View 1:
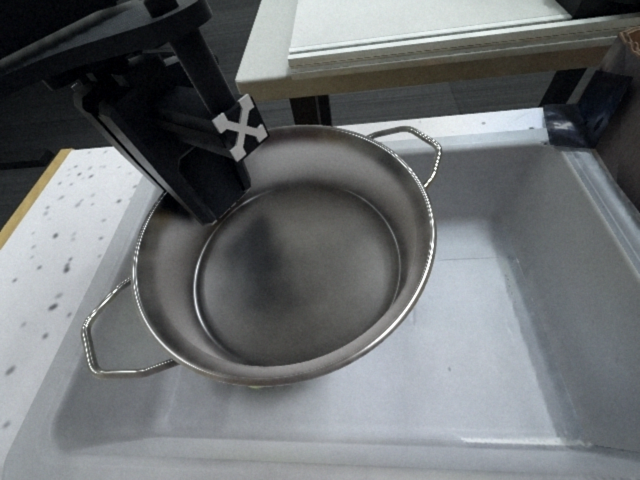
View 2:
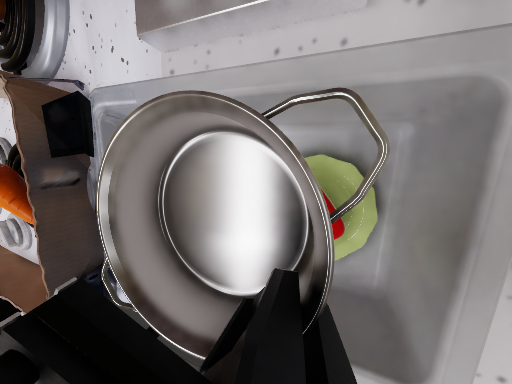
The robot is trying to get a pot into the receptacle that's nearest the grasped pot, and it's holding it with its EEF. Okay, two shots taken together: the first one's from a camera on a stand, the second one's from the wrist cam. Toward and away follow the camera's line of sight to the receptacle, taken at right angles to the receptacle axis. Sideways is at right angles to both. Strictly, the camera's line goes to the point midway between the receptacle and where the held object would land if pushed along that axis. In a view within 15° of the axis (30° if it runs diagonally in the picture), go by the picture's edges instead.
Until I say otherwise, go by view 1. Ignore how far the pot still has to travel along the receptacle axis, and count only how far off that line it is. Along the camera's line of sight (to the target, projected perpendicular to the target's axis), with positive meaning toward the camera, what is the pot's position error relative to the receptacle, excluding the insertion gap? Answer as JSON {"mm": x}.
{"mm": 8.8}
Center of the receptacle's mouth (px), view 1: [346, 266]
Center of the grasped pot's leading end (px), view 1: [295, 262]
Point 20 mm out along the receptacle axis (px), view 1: [344, 244]
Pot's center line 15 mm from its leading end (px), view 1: [287, 242]
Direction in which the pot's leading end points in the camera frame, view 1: [0.13, 0.54, 0.83]
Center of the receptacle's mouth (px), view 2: [223, 219]
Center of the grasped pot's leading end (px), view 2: [225, 217]
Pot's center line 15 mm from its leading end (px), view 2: [206, 227]
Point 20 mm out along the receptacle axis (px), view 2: [205, 229]
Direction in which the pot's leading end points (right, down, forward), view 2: [0.35, -0.15, 0.92]
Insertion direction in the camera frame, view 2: [0.36, -0.15, 0.92]
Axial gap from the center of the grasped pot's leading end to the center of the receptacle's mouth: 29.6 mm
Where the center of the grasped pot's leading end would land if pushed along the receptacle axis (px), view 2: [249, 204]
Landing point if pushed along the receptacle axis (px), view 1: [307, 292]
